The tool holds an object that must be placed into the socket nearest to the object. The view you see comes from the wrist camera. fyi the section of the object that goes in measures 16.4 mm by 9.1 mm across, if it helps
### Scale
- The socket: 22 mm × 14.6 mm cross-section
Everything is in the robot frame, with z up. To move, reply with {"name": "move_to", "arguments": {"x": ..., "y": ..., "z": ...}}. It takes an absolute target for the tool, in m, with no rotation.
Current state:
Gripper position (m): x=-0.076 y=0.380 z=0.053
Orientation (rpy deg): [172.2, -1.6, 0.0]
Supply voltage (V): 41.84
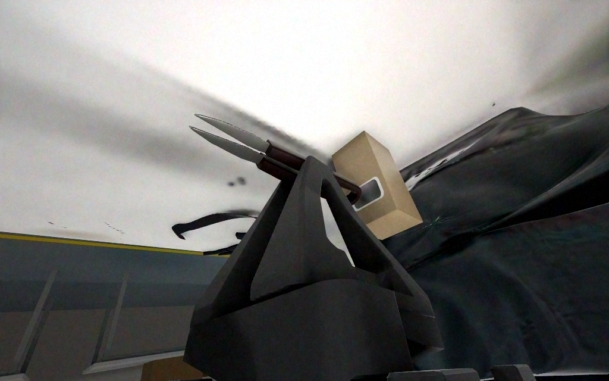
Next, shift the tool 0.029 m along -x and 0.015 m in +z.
{"name": "move_to", "arguments": {"x": -0.105, "y": 0.380, "z": 0.068}}
